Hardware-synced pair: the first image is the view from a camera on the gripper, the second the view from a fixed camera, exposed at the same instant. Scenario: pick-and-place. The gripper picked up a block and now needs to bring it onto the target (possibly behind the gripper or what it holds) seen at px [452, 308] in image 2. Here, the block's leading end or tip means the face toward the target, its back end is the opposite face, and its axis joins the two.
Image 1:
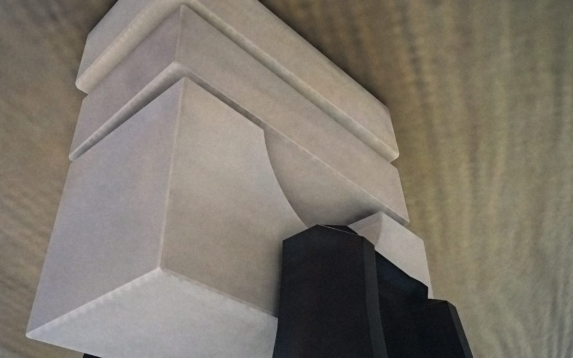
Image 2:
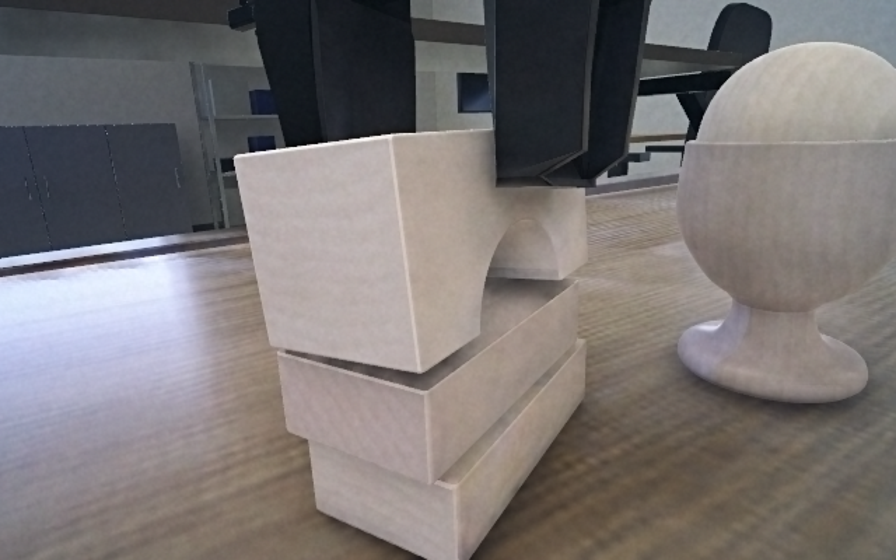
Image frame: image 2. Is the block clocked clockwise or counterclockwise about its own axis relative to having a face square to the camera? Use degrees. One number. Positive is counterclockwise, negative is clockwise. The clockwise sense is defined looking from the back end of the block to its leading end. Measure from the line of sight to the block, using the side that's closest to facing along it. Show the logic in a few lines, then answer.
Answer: Across its leading end, its midline runs from [394, 293] to [528, 304]
Square to the camera, that would run from [377, 306] to [534, 290]
So it's rolled about 34° clockwise
Answer: -34

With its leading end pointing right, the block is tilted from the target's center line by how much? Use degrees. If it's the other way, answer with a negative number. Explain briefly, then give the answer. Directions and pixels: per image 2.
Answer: Leading end at [455, 298]
20 mm back along its center line: [444, 189]
If it were straight, that would be at [452, 189]
The difference has a component of 7.8 px left
At about 5.7 px/mm, that's 7.8 / 5.7 = 1.4 mm
Its back end leans asin(1.4 / 20) = 4° that way, so its leading end points right
Answer: 4

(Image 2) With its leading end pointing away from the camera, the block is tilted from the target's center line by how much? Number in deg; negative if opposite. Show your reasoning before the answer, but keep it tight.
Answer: If it were straight, the block would be seen about 72° from end-on
It's seen about 74° from end-on
Its back end leans 74 - 72 = 2° away from the camera, so its leading end points towards the camera
Answer: -2

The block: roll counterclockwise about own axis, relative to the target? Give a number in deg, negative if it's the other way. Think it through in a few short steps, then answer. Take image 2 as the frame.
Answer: Across its leading end, its midline runs from [394, 293] to [528, 304]
Matched to the target, that would run from [393, 293] to [528, 303]
So it's rolled about 1° clockwise
Answer: -1

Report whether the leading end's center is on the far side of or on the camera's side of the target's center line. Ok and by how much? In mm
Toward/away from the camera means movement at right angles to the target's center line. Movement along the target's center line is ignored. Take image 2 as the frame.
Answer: Camera's side, 1.5 mm
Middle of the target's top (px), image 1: [256, 195]
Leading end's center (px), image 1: [265, 205]
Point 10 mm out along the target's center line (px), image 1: [257, 241]
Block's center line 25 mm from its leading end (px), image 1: [263, 340]
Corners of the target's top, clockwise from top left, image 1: [63, 160], [176, 58], [413, 223], [304, 278]
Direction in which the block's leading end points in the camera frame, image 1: [-0.01, -0.81, 0.58]
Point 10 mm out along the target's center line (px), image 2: [451, 256]
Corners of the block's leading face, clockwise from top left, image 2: [269, 348], [472, 259], [588, 262], [421, 376]
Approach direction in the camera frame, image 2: [0.03, 0.96, 0.27]
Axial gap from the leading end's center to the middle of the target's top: 2.5 mm
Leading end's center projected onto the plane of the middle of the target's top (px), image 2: [456, 311]
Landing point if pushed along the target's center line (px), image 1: [265, 194]
